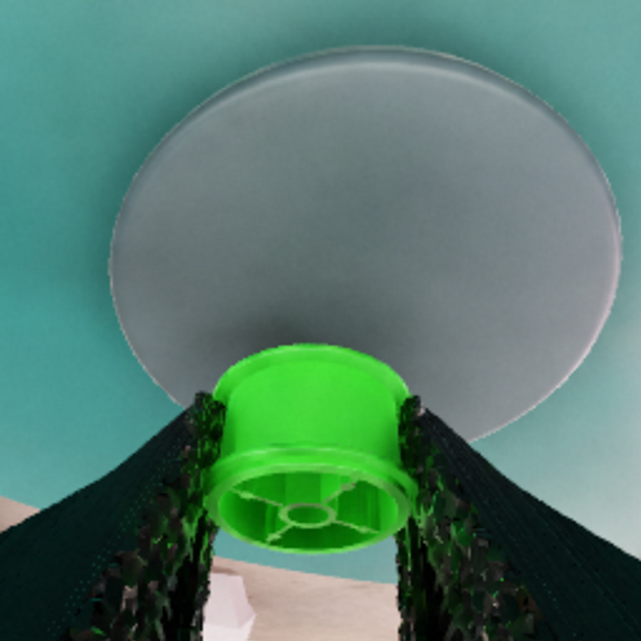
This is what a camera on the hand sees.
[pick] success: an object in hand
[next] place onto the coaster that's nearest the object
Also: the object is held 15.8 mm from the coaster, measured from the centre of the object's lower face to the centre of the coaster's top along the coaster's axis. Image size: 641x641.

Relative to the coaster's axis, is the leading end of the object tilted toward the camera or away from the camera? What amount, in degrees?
Toward, 1 degree
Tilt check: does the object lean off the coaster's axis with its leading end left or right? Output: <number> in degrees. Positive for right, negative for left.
0
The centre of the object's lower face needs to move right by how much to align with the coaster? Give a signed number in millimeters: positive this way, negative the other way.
11.4
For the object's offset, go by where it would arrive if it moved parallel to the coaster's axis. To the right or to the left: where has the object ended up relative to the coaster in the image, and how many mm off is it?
To the left, 11.4 mm
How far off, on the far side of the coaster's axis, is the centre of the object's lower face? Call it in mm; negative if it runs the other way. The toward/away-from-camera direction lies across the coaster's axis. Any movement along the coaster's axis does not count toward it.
3.2
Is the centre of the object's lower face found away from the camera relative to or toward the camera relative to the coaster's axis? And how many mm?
Away, 3.2 mm
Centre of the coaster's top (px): (372, 327)
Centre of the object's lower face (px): (312, 405)
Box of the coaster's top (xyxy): [165, 134, 573, 445]
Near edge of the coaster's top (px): (371, 134)
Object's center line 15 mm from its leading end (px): (309, 478)
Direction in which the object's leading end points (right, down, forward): [0.07, -0.62, 0.78]
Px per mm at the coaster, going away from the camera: 3.8
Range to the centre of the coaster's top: 11.0 cm
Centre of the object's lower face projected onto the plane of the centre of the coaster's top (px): (313, 341)
